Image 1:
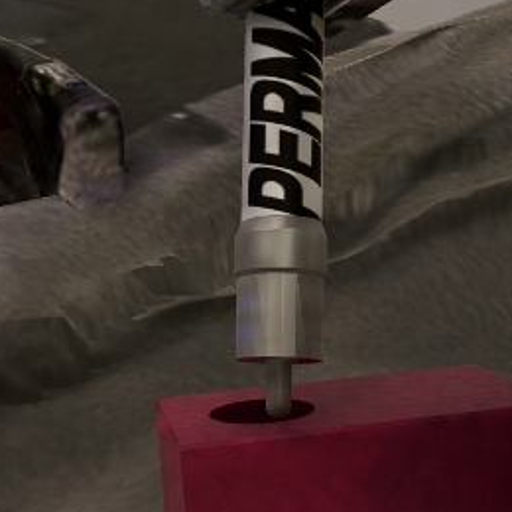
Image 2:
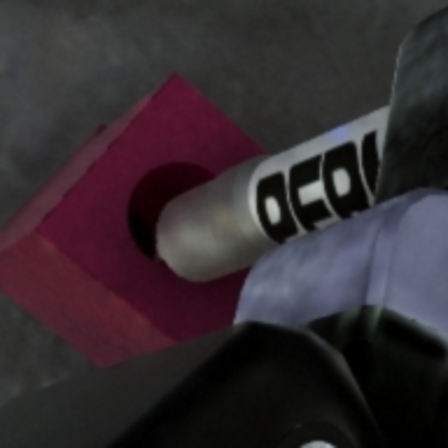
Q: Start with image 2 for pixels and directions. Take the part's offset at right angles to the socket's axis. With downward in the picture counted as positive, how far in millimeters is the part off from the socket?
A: +3 mm

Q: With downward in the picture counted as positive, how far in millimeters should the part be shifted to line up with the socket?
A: -3 mm

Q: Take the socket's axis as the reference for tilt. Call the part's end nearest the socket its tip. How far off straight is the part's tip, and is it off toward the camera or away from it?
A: 16°, toward the camera

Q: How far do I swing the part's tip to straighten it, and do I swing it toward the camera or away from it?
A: 16°, away from the camera

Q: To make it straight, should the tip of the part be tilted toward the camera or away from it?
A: The tip should be tilted 16° away from the camera.

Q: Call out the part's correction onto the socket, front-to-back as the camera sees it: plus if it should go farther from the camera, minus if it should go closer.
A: +4 mm

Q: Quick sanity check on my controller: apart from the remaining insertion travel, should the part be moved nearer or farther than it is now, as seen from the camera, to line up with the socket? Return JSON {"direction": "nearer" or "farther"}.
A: {"direction": "farther"}

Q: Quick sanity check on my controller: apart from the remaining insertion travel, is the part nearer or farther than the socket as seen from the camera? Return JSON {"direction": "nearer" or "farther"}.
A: {"direction": "nearer"}
